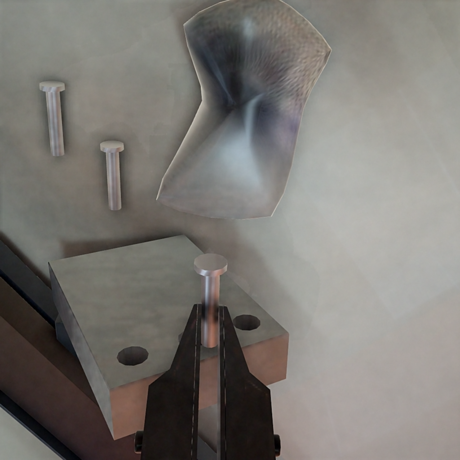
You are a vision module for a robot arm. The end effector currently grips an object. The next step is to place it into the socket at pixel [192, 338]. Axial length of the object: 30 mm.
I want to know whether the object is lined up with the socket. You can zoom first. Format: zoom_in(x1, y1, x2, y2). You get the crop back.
zoom_in(140, 270, 270, 400)
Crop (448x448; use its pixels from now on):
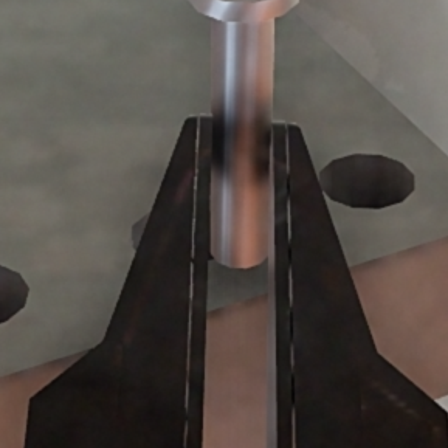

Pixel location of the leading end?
x=240, y=248

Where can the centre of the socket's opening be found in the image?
x=180, y=235

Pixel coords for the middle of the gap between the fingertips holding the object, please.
x=242, y=116

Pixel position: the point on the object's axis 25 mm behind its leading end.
x=242, y=21

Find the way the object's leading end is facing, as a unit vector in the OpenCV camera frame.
[-0.03, 0.88, 0.47]

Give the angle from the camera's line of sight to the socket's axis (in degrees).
54°

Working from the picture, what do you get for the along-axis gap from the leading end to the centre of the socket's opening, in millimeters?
2.4 mm

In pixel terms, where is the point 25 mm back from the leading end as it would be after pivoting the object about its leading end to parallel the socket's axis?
x=239, y=12

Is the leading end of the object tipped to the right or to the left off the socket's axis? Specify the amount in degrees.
left, 1°

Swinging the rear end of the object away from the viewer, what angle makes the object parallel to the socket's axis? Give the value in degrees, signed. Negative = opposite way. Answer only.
4

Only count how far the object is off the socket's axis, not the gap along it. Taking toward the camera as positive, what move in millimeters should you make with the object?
-5.7 mm

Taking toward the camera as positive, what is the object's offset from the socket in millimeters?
5.7 mm

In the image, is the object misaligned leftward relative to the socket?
No

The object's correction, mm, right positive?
-5.6 mm

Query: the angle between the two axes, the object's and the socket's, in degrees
4°
